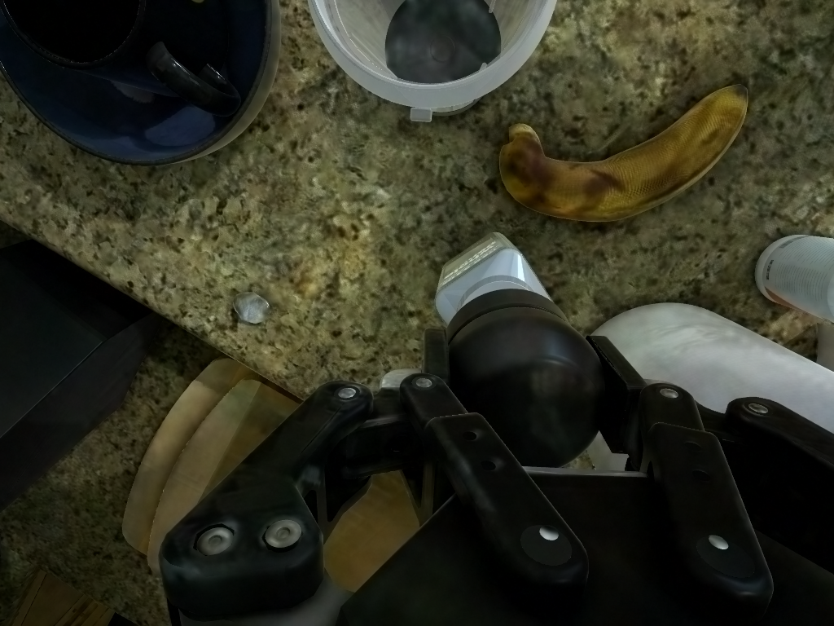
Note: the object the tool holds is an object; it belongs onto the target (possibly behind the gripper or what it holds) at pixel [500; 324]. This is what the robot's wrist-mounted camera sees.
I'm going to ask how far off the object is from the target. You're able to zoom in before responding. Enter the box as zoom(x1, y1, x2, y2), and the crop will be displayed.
zoom(330, 240, 610, 520)
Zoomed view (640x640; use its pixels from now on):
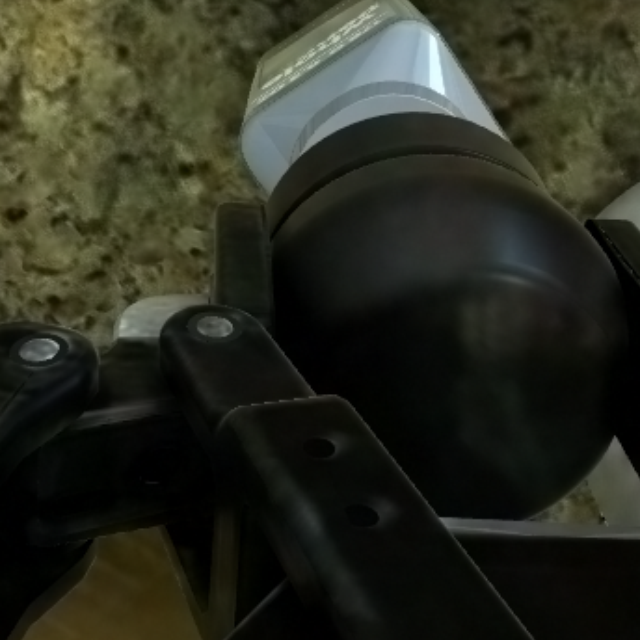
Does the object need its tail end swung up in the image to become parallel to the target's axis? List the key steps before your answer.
Leading end at [403, 246]
30 mm back along its center line: [436, 359]
If it were straight, that would be at [423, 314]
The difference has a component of 46.7 px down in the image
At about 6.95 px/mm, that's 46.7 / 6.95 = 6.7 mm
Its tail end leans asin(6.7 / 30) = 13° that way, so its leading end points up in the image
Answer: yes
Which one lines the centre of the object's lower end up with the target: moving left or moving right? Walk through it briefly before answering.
Leading end at [403, 246], target at [390, 192]
Gap along the axis ≈ 58.8 mm
Pushed straight on, it lands at [378, 161]
Its miss has a component of 13.2 px left
Scale that way ≈ 4.79 px/mm
Offset = 13.2 / 4.79 = 2.8 mm
Answer: right
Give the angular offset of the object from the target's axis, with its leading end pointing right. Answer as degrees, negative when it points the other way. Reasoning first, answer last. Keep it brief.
Leading end at [403, 246]
30 mm back along its center line: [436, 359]
If it were straight, that would be at [423, 314]
The difference has a component of 15.3 px right
At about 7.52 px/mm, that's 15.3 / 7.52 = 2.0 mm
Its tail end leans asin(2.0 / 30) = 4° that way, so its leading end points left
Answer: -4
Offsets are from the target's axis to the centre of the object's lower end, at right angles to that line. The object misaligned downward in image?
No
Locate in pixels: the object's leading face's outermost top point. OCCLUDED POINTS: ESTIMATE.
[416, 109]
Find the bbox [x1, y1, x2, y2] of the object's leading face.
[257, 110, 552, 366]
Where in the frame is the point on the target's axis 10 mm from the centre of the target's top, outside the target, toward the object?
[394, 205]
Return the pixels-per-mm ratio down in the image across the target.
4.6
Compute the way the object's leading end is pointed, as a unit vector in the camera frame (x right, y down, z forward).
[0.02, -0.45, 0.89]
